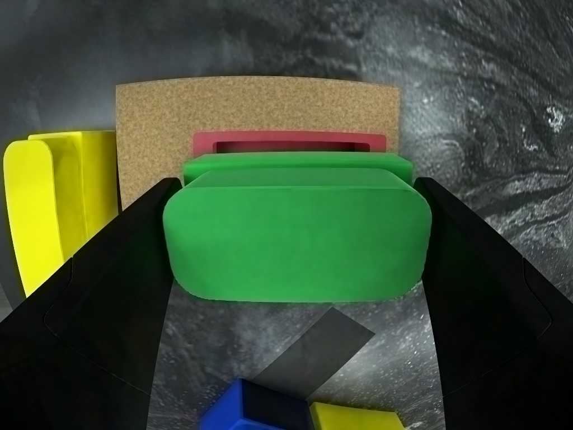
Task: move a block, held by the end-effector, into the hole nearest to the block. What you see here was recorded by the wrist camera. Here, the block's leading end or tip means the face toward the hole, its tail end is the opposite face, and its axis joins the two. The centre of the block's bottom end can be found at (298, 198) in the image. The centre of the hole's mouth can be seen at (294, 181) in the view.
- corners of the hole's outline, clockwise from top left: (212, 141), (370, 143), (365, 218), (215, 223)
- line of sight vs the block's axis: 17°
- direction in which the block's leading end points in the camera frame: [0.05, -0.34, 0.94]
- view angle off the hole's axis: 14°
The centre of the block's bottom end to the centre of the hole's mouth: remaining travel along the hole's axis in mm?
Hard to tell from nearly end-on: roughly 17 to 30 mm. A side view would settle it.
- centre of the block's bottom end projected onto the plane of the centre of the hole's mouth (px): (288, 186)
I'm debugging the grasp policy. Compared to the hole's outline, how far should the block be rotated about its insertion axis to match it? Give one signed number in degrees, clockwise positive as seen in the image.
2°
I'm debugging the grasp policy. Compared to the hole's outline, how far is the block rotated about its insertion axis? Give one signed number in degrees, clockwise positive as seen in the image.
-2°
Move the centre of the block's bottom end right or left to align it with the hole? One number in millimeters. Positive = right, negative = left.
3
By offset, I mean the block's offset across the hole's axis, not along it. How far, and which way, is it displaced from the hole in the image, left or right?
3 mm left
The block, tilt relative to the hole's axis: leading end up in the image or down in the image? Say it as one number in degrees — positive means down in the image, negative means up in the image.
-4
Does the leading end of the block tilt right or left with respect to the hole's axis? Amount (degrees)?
right, 11°
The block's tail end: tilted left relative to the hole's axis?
yes
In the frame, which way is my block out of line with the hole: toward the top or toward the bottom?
bottom
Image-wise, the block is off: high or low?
Low
